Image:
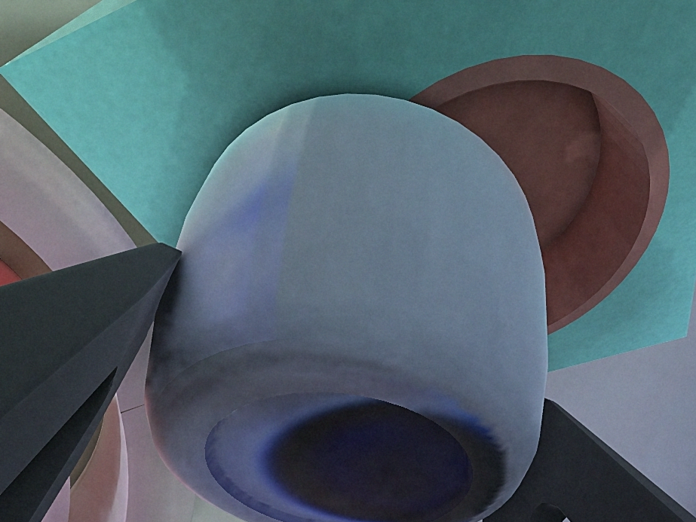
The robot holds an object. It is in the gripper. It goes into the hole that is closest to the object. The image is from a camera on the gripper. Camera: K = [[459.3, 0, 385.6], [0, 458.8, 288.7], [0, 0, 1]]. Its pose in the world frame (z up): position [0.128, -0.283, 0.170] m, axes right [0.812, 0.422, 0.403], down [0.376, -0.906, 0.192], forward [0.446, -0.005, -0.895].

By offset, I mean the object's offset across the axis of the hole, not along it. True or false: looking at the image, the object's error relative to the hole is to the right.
False
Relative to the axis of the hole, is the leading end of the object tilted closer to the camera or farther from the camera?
farther
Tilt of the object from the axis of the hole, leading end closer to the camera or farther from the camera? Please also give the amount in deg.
farther, 4 degrees
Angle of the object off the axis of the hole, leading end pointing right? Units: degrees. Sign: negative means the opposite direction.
6
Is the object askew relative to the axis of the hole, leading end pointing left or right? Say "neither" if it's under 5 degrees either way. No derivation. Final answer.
right
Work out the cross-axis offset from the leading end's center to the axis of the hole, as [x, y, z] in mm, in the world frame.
[24.0, 10.2, 7.6]
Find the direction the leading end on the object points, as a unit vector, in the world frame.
[0.12, 0.62, -0.78]
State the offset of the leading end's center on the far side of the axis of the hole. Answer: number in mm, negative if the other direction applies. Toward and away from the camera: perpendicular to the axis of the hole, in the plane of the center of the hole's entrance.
-9.1
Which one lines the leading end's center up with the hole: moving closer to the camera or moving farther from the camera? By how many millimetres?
farther, 9.1 mm
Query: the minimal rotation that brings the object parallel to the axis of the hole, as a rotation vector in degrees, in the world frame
[-2, 6, 4]
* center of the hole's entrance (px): (484, 253)
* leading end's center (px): (358, 279)
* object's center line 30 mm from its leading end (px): (338, 420)
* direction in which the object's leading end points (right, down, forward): [0.05, -0.67, 0.75]
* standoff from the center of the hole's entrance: 10.3 mm
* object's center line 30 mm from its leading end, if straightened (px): (364, 424)
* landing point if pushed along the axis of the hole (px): (357, 245)
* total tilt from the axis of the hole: 7 degrees
